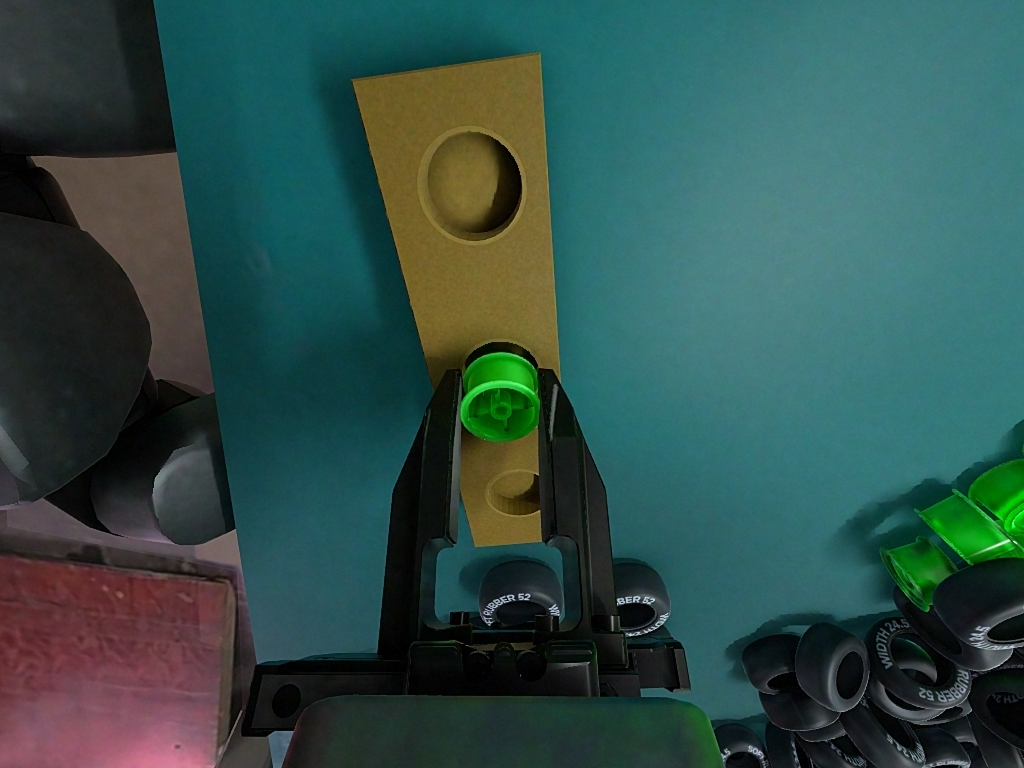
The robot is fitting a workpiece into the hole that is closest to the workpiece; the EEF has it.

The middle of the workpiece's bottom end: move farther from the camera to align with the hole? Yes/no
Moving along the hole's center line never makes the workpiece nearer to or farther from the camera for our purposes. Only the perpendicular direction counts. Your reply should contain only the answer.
no

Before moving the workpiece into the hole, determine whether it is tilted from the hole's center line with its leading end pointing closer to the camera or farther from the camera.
closer

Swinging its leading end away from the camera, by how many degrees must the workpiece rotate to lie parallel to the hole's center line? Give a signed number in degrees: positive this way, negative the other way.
+5
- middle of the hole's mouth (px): [501, 376]
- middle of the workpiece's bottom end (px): [501, 382]
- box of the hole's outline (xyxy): [462, 341, 539, 407]
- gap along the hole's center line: 1.4 mm
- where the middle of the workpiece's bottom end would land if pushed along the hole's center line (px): [501, 380]
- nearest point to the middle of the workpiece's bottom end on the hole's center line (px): [500, 378]
